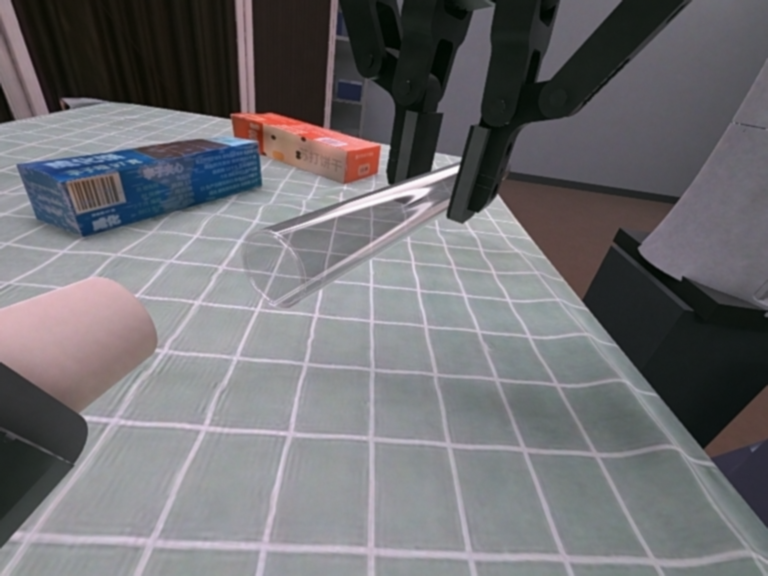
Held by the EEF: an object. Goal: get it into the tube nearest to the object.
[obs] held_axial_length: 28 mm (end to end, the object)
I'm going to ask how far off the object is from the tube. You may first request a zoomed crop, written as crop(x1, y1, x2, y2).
crop(0, 60, 470, 530)
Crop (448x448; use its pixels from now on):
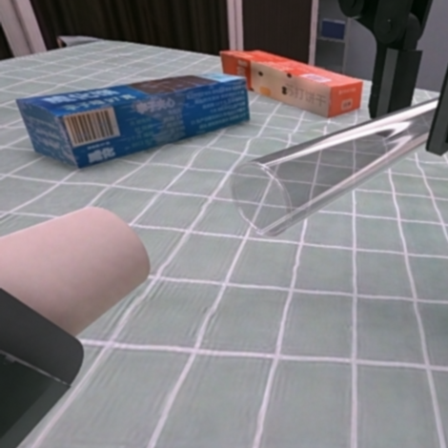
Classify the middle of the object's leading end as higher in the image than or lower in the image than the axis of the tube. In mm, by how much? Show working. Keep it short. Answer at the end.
Leading end at (116, 245), tube at (257, 201)
Gap along the axis ≈ 31.2 mm
Pushed straight in, it lands at (252, 188)
Its miss has a component of 14.1 px toward the top of the picture
Scale that way ≈ 4.21 px/mm
Offset = 14.1 / 4.21 = 3.3 mm
Final answer: Higher, 3.3 mm
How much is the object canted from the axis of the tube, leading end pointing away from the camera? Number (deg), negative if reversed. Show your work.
Leading end at (116, 245)
10 mm back along its center line: (54, 280)
If it were straight, that would be at (46, 275)
The difference has a component of 2.6 px nearer to the camera
At about 1.67 px/mm, that's 2.6 / 1.67 = 1.6 mm
Its rear end leans asin(1.6 / 10) = 9° that way, so its leading end points further from the camera
Final answer: 9
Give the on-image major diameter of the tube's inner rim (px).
72 px
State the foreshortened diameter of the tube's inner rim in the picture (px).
44 px
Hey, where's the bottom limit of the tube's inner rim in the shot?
(273, 233)
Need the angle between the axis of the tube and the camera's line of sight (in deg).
53 degrees
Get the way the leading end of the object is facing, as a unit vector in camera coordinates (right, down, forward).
[0.33, -0.44, 0.83]
